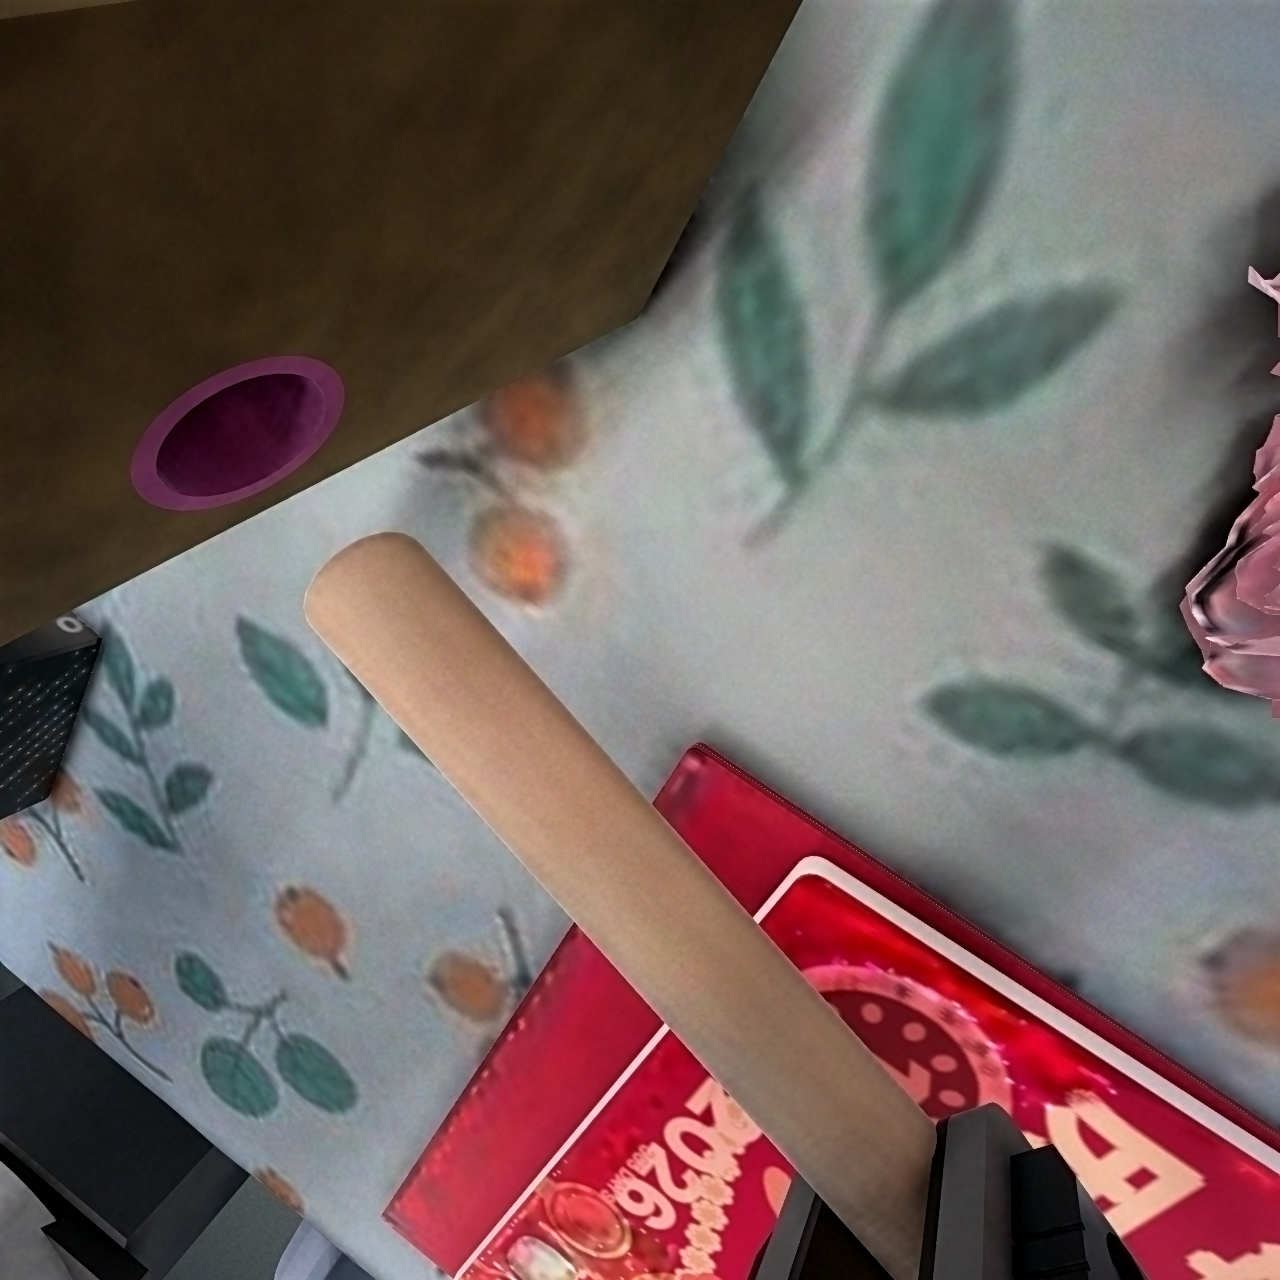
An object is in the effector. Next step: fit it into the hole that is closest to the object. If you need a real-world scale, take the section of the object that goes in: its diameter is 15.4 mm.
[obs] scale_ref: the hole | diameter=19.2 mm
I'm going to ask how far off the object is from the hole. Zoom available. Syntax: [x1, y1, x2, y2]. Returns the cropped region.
[70, 330, 700, 960]
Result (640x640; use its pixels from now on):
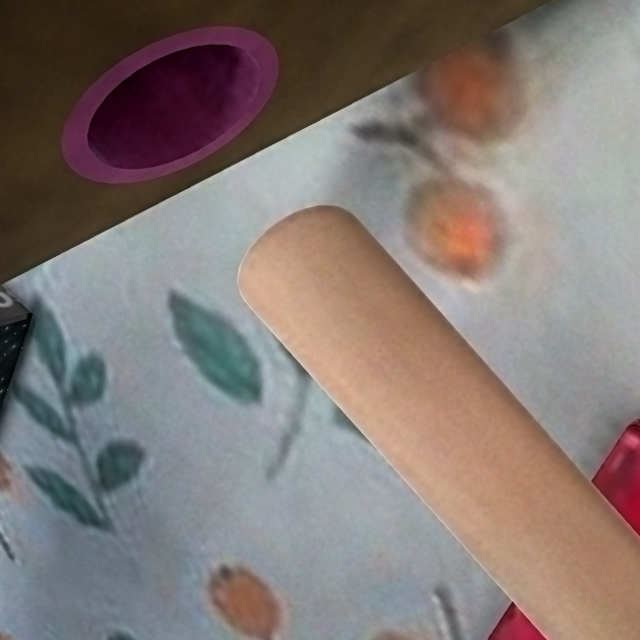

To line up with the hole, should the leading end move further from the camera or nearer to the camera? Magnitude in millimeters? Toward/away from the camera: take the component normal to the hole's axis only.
4 mm nearer

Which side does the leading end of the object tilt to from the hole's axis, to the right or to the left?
Left

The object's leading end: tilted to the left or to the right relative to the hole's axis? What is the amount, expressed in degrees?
2.1 deg left
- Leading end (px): (277,230)
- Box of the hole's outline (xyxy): [88, 44, 259, 169]
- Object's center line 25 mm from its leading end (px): (423,394)
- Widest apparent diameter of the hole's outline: 188 px
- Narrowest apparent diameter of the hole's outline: 100 px

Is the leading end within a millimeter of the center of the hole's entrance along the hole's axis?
No
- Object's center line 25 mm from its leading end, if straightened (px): (417,399)
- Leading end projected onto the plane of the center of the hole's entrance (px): (192,127)
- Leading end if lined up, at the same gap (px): (270,218)
